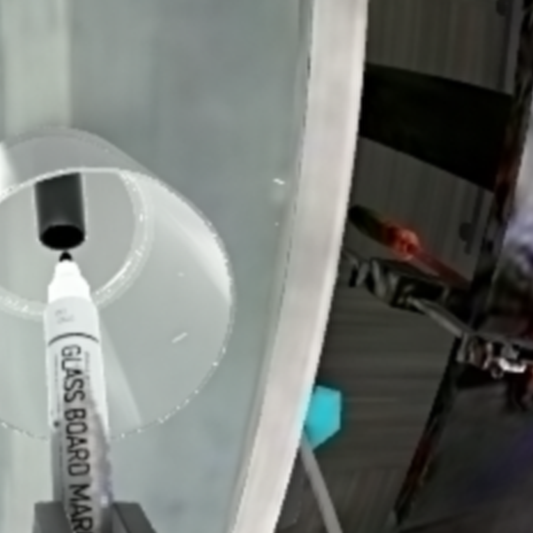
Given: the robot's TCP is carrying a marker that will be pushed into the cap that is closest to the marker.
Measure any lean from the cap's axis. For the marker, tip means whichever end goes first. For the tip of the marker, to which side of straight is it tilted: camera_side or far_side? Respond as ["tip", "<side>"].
["tip", "far_side"]

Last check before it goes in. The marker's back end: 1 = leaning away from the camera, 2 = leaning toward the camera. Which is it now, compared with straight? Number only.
2

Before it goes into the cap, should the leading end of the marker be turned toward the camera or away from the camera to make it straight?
toward
